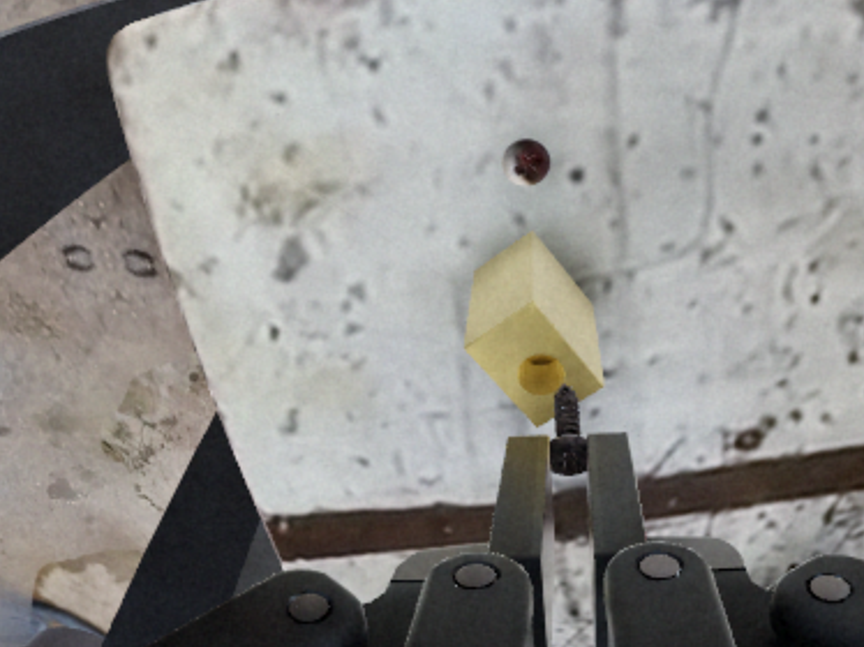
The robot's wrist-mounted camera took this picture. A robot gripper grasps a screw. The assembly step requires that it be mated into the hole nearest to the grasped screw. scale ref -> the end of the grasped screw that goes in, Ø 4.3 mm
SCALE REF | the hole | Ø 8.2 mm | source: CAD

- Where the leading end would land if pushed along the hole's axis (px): (564, 381)
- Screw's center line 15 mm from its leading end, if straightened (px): (567, 436)
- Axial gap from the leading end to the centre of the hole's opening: 0.001 m
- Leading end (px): (564, 385)
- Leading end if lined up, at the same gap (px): (541, 379)
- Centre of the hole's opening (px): (541, 375)
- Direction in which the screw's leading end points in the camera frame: [-0.03, -0.80, 0.60]

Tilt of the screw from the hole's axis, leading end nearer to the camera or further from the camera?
Nearer

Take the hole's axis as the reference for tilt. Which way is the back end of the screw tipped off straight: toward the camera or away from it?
The back end is tipped away from the camera.
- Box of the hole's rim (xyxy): [517, 354, 564, 395]
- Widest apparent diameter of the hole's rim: 47 px
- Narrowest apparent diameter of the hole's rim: 40 px

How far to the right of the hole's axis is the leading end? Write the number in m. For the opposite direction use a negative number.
0.004
